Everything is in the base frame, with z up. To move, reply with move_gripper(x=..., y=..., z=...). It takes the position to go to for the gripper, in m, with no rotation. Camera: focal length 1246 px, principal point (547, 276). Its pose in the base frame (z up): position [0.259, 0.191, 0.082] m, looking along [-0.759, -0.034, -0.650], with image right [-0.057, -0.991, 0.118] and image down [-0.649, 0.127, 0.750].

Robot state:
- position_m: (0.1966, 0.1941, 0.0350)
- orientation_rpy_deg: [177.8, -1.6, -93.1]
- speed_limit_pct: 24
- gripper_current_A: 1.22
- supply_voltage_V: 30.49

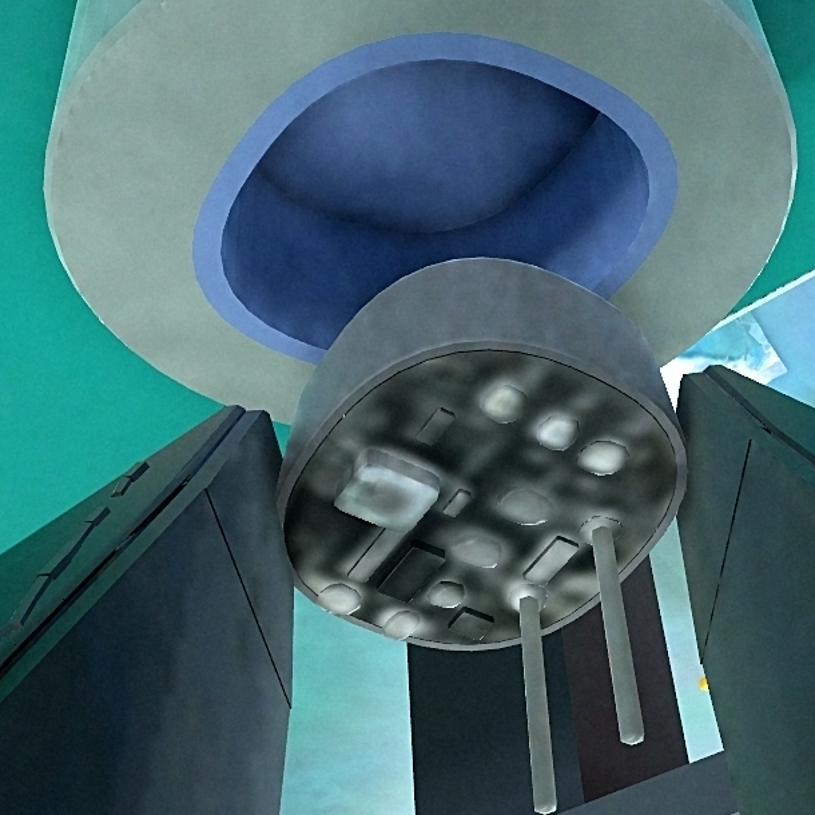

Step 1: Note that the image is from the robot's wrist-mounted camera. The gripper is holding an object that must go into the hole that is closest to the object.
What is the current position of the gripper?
(0.1966, 0.1941, 0.0350)
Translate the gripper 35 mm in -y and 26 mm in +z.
move_gripper(x=0.1966, y=0.1591, z=0.0610)
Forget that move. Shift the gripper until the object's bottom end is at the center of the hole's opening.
move_gripper(x=0.2085, y=0.1950, z=0.0289)
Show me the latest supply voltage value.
30.49 V
